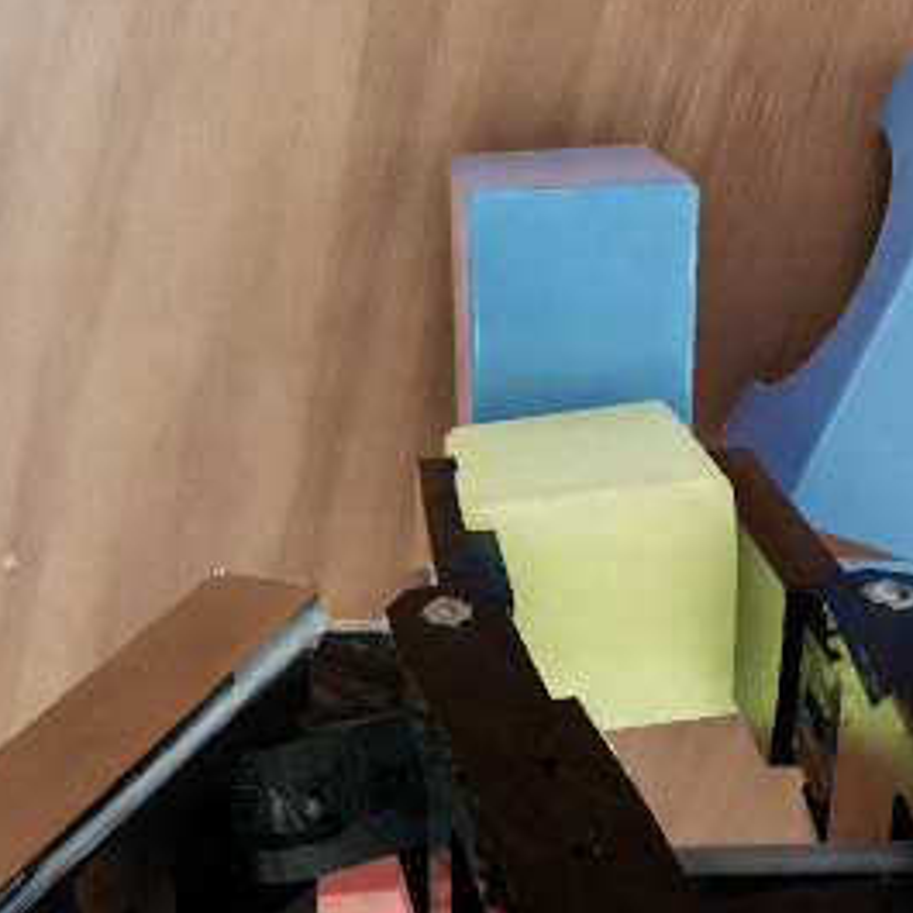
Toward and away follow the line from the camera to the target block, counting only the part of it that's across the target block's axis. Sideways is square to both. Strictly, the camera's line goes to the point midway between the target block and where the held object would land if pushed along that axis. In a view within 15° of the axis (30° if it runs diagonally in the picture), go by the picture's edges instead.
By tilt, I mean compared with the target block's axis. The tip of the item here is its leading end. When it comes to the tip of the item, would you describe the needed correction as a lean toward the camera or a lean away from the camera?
Toward
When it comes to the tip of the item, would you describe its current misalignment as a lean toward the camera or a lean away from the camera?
Away
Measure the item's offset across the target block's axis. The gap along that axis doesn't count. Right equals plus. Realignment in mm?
6.9 mm
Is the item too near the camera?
No
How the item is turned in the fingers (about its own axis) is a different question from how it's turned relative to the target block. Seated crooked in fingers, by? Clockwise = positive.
-7°
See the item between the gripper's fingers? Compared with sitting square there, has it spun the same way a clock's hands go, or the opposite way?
It has spun the opposite way to a clock's hands, by 7°.
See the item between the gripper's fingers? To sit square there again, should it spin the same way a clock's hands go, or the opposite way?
It should spin the same way as a clock's hands, by 7°.
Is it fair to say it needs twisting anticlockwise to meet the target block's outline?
No
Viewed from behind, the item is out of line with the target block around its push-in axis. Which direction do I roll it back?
Clockwise
